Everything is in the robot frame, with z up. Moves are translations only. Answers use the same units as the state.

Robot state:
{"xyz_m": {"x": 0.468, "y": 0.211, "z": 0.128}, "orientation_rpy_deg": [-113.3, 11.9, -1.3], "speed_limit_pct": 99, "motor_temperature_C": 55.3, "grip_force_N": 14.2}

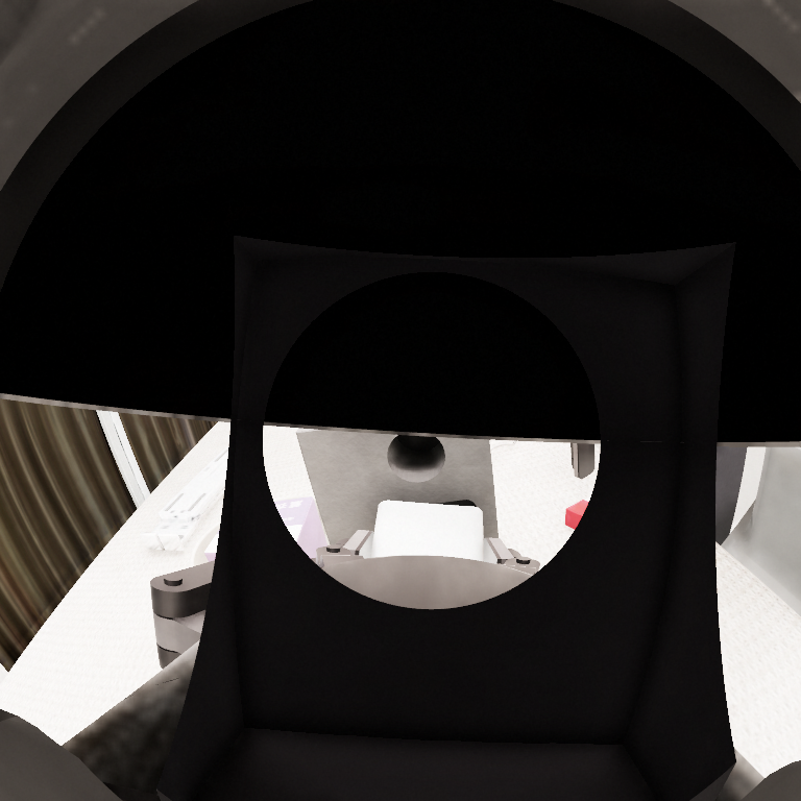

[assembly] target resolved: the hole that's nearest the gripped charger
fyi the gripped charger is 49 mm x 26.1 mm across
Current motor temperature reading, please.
55.3 C
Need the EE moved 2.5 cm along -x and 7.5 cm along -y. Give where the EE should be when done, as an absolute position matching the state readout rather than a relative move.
{"x": 0.443, "y": 0.136, "z": 0.128}
